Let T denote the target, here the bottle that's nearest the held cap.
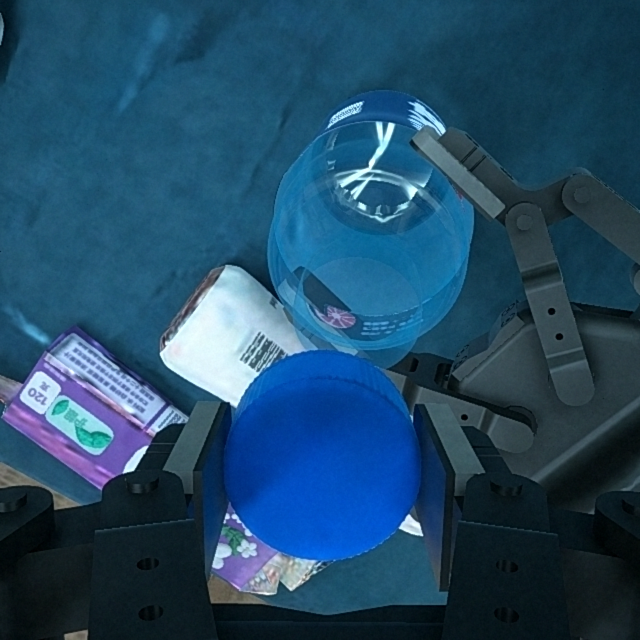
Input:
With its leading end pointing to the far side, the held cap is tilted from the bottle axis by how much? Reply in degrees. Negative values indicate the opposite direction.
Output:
13

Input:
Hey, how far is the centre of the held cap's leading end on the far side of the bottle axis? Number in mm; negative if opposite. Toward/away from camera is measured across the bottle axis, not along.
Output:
14

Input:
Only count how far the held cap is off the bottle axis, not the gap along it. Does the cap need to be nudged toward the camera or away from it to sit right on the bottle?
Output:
Toward it

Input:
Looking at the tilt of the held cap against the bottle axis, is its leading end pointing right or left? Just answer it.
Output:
left

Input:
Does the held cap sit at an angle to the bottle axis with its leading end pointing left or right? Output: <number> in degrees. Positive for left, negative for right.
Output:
5

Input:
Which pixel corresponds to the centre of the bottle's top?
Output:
(356, 318)

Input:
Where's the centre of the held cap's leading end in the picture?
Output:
(322, 435)

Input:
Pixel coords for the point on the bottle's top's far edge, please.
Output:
(346, 374)

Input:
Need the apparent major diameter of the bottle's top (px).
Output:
129 px

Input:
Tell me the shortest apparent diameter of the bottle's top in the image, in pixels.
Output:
117 px

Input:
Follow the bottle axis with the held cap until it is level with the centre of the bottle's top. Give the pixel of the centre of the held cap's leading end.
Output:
(335, 363)

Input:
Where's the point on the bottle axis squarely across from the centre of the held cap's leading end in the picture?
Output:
(346, 384)

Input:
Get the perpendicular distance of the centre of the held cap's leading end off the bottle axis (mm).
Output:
15 mm
